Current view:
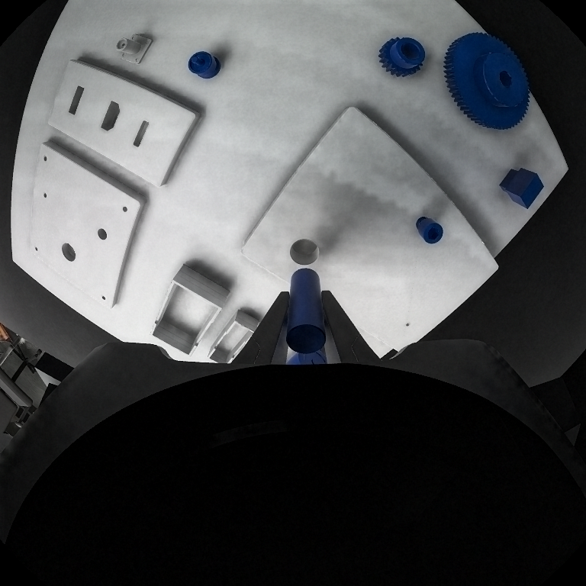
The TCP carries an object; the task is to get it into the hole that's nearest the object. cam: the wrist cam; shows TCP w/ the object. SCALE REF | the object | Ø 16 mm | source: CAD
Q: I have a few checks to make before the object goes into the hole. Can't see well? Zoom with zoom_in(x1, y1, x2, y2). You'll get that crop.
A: zoom_in(220, 210, 380, 370)
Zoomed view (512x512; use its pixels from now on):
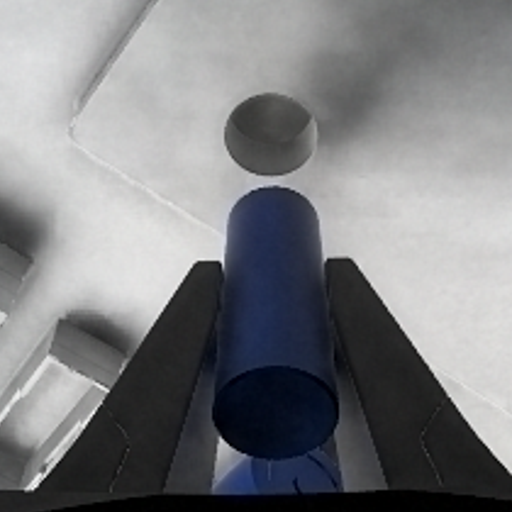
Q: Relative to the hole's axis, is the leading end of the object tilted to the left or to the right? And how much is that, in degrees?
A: 0.3° left
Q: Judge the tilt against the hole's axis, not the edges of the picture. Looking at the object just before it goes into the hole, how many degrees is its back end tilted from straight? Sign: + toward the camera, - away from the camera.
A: +2.9°
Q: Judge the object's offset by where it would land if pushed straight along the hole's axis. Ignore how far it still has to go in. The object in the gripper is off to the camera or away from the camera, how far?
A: Away from the camera, 10 mm.
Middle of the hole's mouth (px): (270, 136)
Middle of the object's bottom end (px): (273, 226)
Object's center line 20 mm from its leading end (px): (274, 290)
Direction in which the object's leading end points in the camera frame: [0.03, -0.53, 0.85]
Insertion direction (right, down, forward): [0.04, -0.57, 0.82]
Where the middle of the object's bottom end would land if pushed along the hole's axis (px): (273, 182)
